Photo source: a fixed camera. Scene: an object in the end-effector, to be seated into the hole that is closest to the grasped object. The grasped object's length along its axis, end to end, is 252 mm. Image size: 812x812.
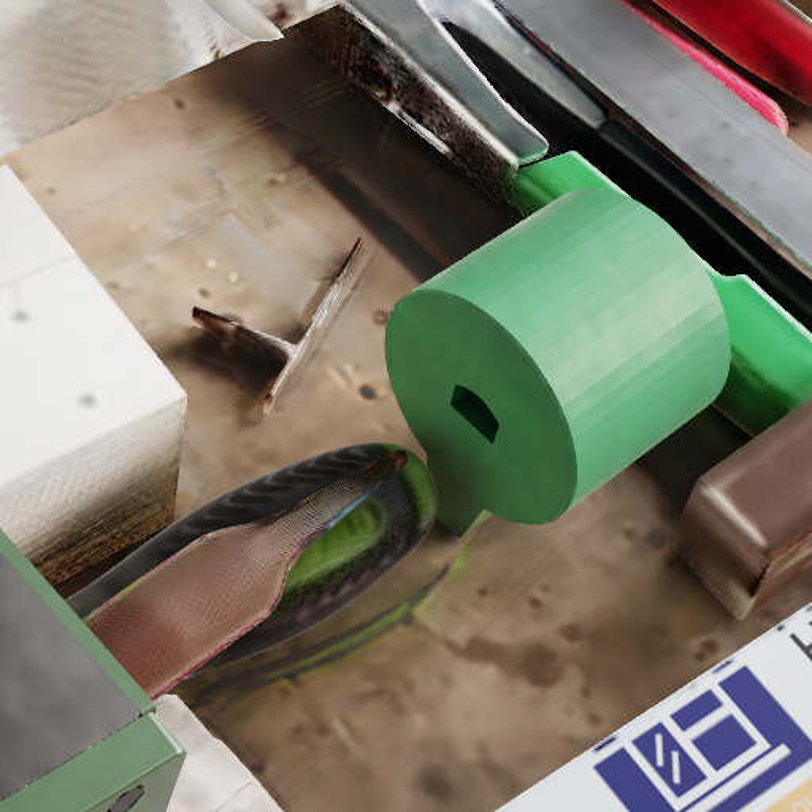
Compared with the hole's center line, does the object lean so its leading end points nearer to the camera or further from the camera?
Nearer
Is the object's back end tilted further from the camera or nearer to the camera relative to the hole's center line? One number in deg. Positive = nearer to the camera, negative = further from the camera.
-1.9
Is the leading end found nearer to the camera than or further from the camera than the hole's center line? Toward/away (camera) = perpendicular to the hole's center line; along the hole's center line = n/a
Further
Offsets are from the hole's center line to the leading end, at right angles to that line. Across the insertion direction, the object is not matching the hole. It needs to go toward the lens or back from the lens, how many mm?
Toward the lens, 4.6 mm.
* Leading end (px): x=404, y=454
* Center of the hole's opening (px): x=475, y=410
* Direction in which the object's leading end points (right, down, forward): [0.74, -0.49, 0.46]
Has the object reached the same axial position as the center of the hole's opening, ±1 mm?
No
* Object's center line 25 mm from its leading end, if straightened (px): x=318, y=513
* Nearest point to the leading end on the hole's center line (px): x=415, y=452
